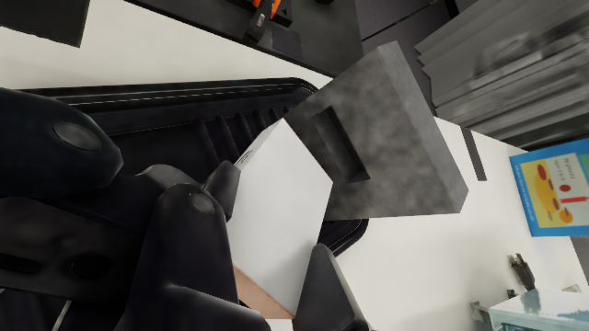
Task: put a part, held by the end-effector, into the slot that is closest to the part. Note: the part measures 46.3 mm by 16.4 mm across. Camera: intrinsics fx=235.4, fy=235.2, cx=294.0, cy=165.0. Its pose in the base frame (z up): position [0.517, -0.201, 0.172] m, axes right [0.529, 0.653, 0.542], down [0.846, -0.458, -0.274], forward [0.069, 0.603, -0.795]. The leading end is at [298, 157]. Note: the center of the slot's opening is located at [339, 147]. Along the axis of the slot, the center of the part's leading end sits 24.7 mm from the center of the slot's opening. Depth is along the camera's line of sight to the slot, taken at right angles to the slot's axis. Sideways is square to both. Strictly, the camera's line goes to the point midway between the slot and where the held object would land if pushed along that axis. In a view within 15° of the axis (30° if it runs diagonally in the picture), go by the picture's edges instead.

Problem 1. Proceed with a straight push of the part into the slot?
No. Tilt the part's tail end 18.2° up in the image and 15.3° away from the camera, pivoting on its leading end. Shift the part 9.2 mm down in the image and 6.8 mm towards the camera. Then push it straight in.

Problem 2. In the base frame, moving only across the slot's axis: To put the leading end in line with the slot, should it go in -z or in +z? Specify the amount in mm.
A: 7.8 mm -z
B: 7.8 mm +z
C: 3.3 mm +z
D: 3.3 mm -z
B

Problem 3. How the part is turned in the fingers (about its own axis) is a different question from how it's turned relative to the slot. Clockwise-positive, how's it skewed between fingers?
+6.3°

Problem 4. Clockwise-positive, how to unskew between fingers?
-6.3°

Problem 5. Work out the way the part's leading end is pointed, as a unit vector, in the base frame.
[-0.28, 0.92, -0.28]

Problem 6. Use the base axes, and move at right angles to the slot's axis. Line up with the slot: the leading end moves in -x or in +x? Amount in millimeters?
+x, 8.4 mm

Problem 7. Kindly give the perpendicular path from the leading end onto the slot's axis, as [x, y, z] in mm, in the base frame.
[8.4, 0.0, 7.8]

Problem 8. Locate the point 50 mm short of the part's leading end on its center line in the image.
[262, 227]

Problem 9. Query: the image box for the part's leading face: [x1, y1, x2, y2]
[261, 117, 333, 190]

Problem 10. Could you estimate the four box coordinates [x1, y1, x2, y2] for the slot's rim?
[310, 104, 370, 184]

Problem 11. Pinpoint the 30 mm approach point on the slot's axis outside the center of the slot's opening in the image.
[308, 171]

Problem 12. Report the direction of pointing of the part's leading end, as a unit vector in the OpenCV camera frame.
[0.30, -0.58, 0.76]

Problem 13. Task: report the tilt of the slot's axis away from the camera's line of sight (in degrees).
41.6°

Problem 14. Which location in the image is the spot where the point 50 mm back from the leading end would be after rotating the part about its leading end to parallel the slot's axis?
[223, 208]

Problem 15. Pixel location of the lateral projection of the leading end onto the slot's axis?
[314, 166]
